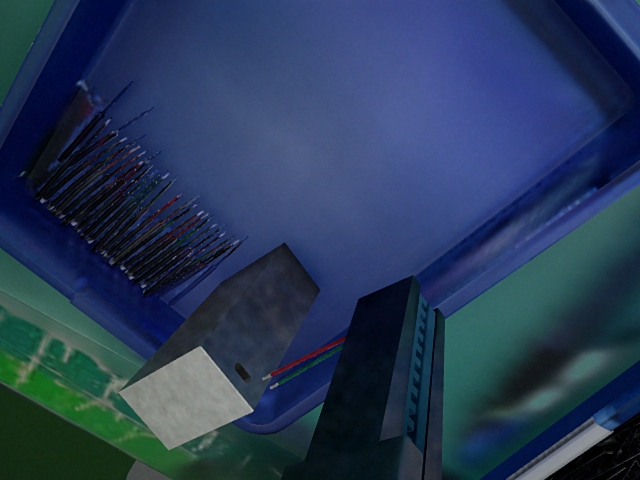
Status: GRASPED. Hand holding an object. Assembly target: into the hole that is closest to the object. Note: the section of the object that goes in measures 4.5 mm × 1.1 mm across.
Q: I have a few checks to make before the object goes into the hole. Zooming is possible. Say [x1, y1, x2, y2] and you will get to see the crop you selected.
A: [190, 300, 370, 480]
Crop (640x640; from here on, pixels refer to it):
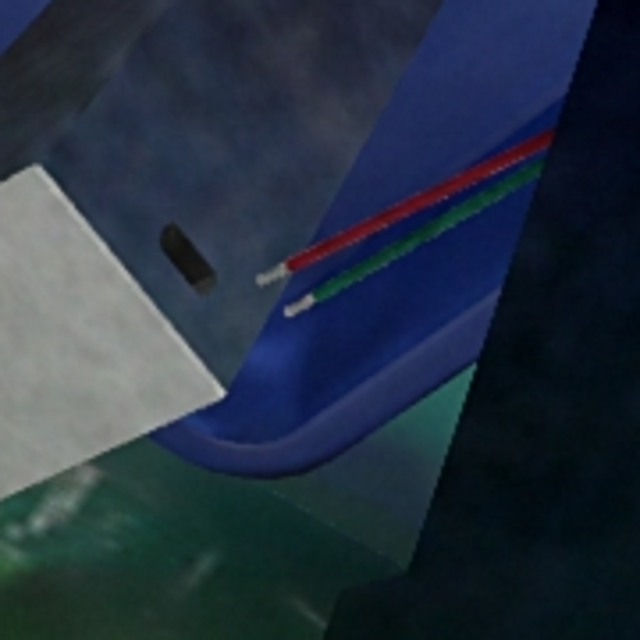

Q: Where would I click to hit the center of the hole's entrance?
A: [187, 259]

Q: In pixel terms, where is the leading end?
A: [272, 297]

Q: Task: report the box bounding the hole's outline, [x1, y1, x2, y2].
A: [159, 223, 216, 296]

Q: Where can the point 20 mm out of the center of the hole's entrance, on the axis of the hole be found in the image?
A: [364, 170]

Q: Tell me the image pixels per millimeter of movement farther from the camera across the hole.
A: 7.8

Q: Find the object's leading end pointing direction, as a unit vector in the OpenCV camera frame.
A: [-0.78, 0.50, 0.37]

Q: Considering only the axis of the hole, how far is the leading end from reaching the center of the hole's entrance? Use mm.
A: 8.0 mm

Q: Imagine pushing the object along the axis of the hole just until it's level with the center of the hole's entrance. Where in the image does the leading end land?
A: [202, 330]

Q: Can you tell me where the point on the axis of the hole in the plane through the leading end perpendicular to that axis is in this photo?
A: [255, 225]

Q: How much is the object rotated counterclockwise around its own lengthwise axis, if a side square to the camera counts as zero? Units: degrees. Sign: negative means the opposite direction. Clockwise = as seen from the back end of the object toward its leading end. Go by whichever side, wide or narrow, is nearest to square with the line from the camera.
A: 26

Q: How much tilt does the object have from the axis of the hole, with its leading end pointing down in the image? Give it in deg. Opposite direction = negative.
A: 2

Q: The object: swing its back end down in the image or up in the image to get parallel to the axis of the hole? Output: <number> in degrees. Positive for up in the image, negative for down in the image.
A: -2

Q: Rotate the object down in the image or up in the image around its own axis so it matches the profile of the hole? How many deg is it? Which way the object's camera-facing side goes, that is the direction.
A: Up, 4 deg

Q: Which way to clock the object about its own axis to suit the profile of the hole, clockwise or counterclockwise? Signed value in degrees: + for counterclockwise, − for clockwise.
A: -4

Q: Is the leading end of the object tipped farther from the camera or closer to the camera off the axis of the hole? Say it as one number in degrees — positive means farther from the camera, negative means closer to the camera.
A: -3

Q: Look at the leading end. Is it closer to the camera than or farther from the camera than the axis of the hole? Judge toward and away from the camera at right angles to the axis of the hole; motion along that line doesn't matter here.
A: Closer
